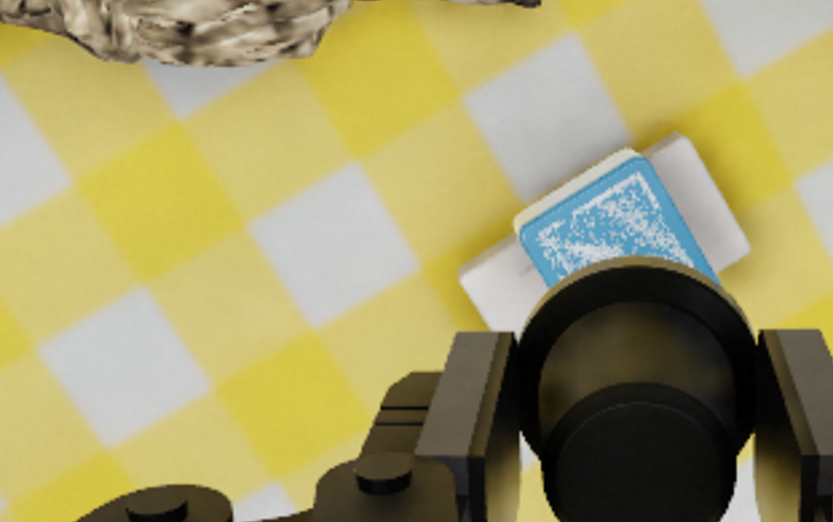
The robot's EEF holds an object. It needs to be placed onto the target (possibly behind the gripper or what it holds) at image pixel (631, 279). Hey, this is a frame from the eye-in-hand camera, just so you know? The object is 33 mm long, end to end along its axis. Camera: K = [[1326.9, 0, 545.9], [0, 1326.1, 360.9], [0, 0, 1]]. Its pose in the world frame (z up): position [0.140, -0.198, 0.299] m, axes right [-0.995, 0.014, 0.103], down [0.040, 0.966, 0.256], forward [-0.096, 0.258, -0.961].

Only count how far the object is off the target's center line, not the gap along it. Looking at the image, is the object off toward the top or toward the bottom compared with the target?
It's off toward the top of the image.
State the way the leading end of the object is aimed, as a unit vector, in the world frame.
[-0.16, -0.08, -0.98]
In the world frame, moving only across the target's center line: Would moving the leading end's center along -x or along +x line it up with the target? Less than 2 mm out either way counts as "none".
-x
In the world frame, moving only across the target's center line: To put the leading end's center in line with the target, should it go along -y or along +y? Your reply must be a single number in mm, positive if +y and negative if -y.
10
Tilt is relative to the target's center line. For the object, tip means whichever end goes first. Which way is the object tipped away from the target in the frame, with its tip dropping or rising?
rising
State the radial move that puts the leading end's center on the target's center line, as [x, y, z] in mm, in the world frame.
[-17.1, 10.1, 0.0]
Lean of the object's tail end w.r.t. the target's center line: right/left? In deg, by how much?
9° left
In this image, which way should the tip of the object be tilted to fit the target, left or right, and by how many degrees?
Left, 9 degrees
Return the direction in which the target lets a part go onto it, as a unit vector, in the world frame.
[0.00, 0.00, -1.00]
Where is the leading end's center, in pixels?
(636, 371)
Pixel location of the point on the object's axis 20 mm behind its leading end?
(638, 431)
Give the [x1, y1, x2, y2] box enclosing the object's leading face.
[514, 252, 759, 482]
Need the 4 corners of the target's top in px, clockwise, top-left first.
(512, 232), (644, 150), (745, 324), (618, 402)
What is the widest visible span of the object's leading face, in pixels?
246
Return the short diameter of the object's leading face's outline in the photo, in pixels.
228
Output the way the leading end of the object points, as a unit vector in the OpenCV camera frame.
[0.05, -0.33, 0.94]
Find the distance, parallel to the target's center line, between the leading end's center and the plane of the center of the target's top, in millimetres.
Hard to tell from nearly end-on: roughly 90 to 119 mm. A side view would help.
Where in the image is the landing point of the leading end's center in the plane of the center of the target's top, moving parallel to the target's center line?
(548, 233)
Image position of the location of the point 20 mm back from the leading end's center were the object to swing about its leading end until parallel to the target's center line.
(666, 417)
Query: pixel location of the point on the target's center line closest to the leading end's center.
(766, 440)
